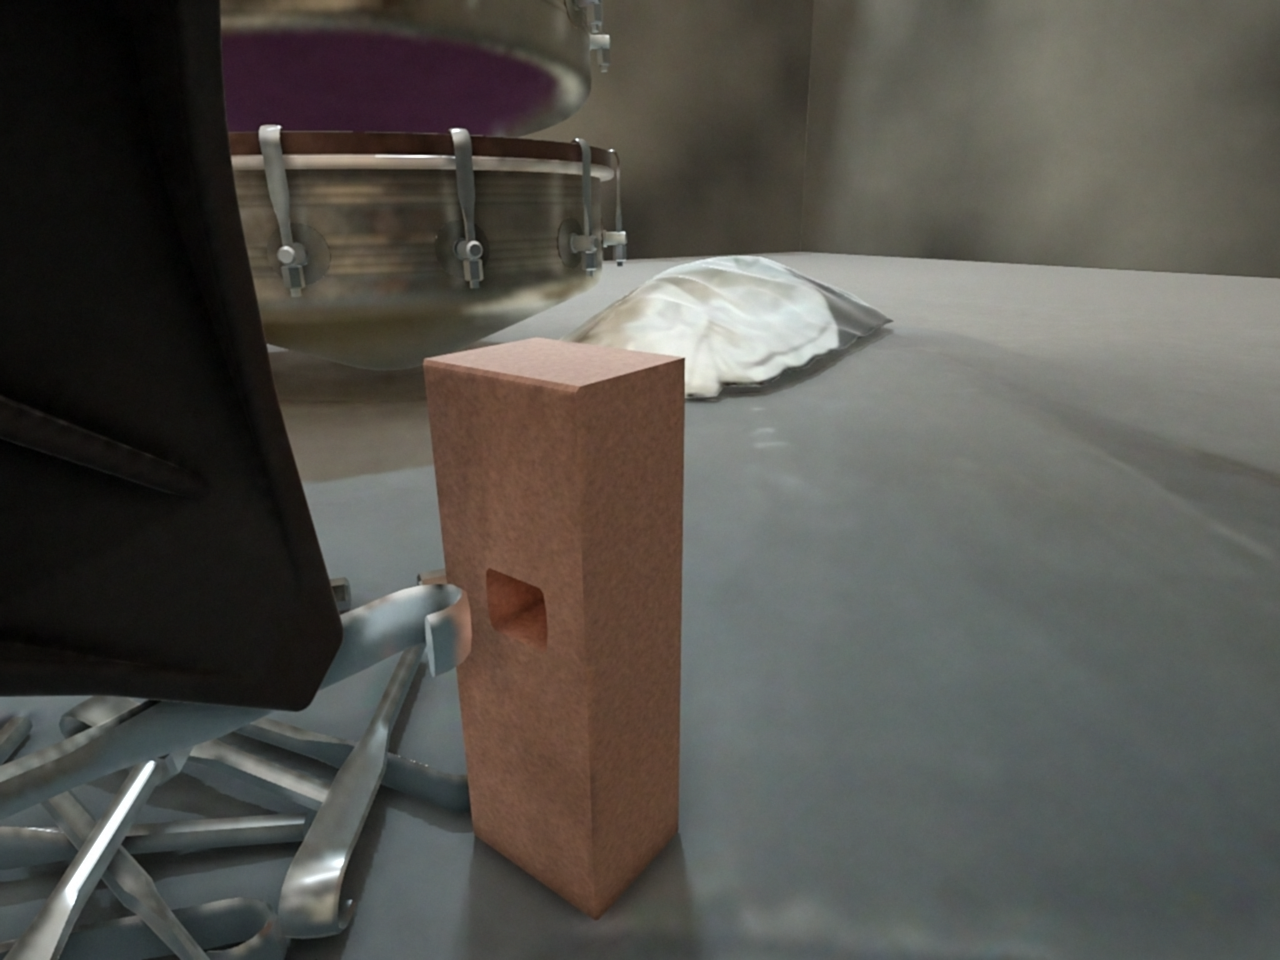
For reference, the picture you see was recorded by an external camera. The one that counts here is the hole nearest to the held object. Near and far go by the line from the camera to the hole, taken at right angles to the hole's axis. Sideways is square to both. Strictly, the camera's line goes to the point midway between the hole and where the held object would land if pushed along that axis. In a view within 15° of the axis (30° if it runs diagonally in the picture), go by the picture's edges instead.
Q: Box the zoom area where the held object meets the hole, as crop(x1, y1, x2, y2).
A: crop(260, 480, 730, 950)
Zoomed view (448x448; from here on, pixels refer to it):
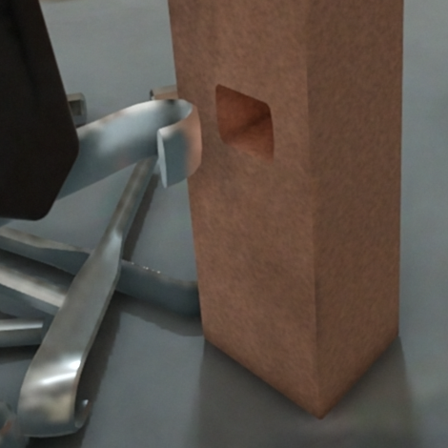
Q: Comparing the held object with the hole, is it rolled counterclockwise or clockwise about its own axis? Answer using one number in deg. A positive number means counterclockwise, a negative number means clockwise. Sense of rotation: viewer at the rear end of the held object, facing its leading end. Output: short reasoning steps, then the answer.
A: Across its leading end, its midline runs from (192, 99) to (197, 154)
Matched to the hole, that would run from (193, 99) to (196, 154)
So it's rolled about 1° counterclockwise
Answer: 1
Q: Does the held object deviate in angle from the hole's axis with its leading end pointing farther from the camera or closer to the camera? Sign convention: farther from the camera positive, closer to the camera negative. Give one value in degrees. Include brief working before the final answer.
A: Leading end at (194, 127)
20 mm back along its center line: (86, 175)
If it were straight, that would be at (91, 182)
The difference has a component of 2.0 px farther from the camera
At about 2.92 px/mm, that's 2.0 / 2.92 = 0.7 mm
Its rear end leans asin(0.7 / 20) = 2° that way, so its leading end points closer to the camera
Answer: -2
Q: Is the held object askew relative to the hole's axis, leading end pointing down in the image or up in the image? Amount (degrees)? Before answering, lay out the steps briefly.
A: Leading end at (194, 127)
20 mm back along its center line: (86, 175)
If it were straight, that would be at (91, 182)
The difference has a component of 8.5 px up in the image
At about 6.59 px/mm, that's 8.5 / 6.59 = 1.3 mm
Its rear end leans asin(1.3 / 20) = 4° that way, so its leading end points down in the image
Answer: Down, 4°
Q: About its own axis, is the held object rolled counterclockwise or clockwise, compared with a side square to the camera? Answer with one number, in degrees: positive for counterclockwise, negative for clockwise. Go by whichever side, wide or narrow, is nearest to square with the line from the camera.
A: -32
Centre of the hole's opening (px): (244, 123)
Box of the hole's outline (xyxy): [213, 81, 275, 166]
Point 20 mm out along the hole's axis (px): (153, 174)
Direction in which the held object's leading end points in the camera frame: [0.66, -0.23, 0.72]
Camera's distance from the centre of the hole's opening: 13.2 cm
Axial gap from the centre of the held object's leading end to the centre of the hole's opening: 9.3 mm
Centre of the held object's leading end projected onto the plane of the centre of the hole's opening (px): (235, 106)
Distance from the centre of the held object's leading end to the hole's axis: 3.5 mm
